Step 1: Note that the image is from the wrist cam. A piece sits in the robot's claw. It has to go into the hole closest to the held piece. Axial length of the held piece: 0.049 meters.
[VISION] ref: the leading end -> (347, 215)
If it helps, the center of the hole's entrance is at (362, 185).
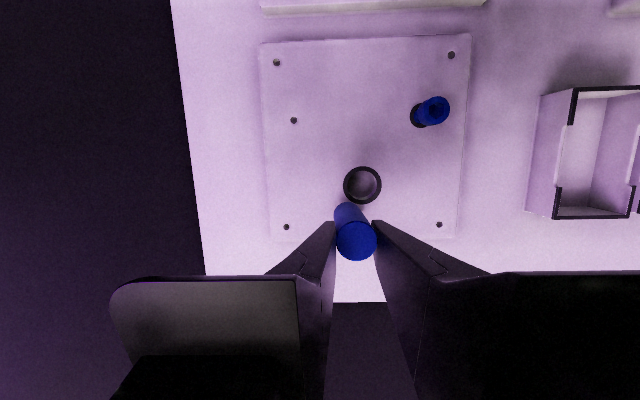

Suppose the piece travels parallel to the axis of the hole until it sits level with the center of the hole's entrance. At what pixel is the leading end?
(346, 214)
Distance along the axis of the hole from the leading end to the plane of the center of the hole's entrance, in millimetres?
Can't tell exactly from nearly end-on: roughly 0 to 11 mm. A look from the side would settle it.
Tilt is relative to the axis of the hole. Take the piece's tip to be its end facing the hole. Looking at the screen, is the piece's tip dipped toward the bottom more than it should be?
Yes
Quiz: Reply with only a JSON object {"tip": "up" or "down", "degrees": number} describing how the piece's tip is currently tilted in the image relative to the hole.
{"tip": "down", "degrees": 4}
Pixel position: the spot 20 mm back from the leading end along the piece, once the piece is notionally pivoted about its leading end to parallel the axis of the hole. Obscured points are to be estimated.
(350, 225)
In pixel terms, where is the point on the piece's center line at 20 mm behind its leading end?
(350, 223)
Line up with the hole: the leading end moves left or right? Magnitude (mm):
8 mm right
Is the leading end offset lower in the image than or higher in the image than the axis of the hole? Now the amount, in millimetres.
17 mm lower
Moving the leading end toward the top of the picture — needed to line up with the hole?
Yes
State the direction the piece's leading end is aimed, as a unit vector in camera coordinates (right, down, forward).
[0.04, -0.14, 0.99]
